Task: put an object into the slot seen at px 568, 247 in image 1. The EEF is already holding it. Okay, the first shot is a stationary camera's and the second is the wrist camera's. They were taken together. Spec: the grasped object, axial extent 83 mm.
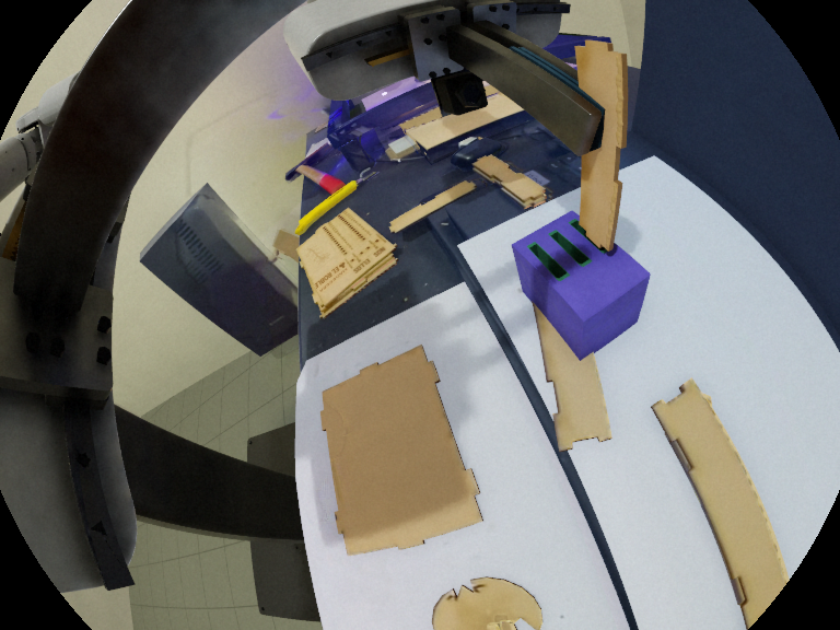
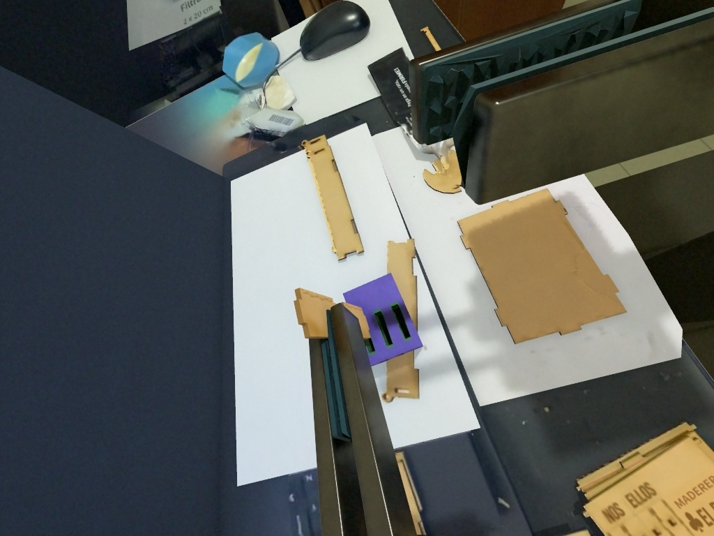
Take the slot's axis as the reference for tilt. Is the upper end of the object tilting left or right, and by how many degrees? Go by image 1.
Right, 6 degrees

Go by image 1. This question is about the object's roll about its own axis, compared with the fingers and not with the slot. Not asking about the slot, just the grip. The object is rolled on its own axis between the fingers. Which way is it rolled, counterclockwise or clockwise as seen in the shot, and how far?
Clockwise, 4°

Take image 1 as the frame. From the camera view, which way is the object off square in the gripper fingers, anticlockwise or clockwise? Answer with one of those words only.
clockwise

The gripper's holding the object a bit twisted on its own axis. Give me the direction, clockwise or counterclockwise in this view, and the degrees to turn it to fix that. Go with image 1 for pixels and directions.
Counterclockwise, 4°

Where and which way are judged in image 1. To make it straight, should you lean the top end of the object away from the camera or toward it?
toward

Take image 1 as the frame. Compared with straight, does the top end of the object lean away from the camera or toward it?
away

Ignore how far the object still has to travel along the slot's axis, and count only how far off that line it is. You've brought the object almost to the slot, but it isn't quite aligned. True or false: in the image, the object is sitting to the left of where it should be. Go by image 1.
False

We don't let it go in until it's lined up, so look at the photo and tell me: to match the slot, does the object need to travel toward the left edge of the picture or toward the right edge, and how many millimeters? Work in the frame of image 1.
Toward the left edge, 12.3 mm
